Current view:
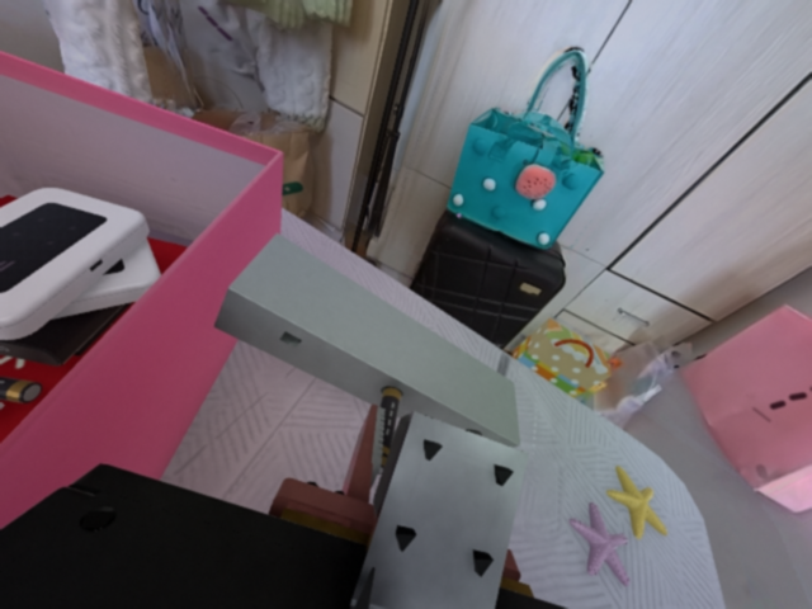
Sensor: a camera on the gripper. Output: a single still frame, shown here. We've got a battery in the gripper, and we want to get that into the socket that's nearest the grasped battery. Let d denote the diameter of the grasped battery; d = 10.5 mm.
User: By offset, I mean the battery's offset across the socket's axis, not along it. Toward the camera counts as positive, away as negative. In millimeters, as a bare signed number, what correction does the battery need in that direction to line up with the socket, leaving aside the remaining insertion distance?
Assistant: -5.0
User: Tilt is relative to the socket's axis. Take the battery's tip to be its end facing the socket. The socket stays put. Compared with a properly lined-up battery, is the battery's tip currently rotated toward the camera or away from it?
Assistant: The tip is rotated 7° away from the camera.
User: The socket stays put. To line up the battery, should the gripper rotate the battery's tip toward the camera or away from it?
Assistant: Rotate the tip 7° toward the camera.
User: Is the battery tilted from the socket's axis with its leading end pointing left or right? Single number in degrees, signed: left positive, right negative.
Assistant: 0
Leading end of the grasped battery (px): (392, 391)
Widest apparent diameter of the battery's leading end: 18 px
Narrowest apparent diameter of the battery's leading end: 11 px
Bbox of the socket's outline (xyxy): [380, 386, 403, 398]
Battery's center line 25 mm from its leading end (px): (383, 432)
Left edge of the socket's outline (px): (380, 389)
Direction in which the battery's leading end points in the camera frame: [0.15, -0.61, 0.78]
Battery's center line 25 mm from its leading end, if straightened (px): (383, 434)
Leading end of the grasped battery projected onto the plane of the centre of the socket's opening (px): (393, 388)
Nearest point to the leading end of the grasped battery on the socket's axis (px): (391, 395)
